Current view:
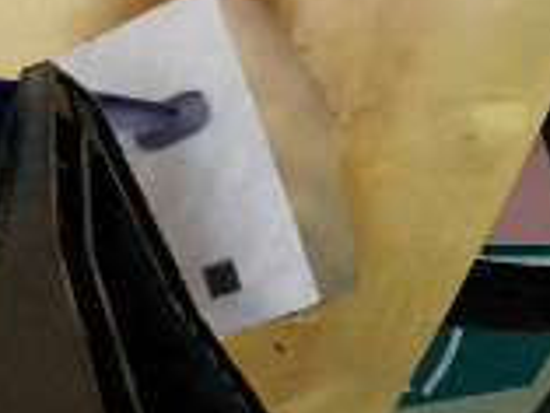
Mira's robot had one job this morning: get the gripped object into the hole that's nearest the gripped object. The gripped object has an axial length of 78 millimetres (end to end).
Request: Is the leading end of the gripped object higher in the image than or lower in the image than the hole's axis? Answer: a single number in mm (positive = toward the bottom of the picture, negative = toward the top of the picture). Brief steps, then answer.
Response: Leading end at [161, 120], hole at [170, 120]
Gap along the axis ≈ 2.6 mm
Pushed straight in, it lands at [167, 121]
Its miss has a component of 1.1 px toward the bottom of the picture
Scale that way ≈ 5.21 px/mm
Offset = 1.1 / 5.21 = 0.2 mm
Answer: 0.2
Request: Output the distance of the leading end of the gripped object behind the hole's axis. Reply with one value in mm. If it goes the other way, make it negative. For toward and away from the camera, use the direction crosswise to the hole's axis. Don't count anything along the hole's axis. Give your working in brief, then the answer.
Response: Leading end at [161, 120], hole at [170, 120]
Gap along the axis ≈ 2.6 mm
Pushed straight in, it lands at [167, 121]
Its miss has a component of 3.2 px away from the viewer
Scale that way ≈ 4.69 px/mm
Offset = 3.2 / 4.69 = 0.7 mm
Answer: 0.7
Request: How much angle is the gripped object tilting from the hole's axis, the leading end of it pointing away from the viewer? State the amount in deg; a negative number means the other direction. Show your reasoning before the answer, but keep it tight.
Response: Leading end at [161, 120]
50 mm back along its center line: [35, 105]
If it were straight, that would be at [16, 95]
The difference has a component of 19.7 px toward the viewer
At about 5.62 px/mm, that's 19.7 / 5.62 = 3.5 mm
Its back end leans asin(3.5 / 50) = 4° that way, so its leading end points away from the viewer
Answer: 4
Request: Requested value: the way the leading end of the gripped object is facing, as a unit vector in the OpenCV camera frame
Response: [0.49, 0.05, 0.87]
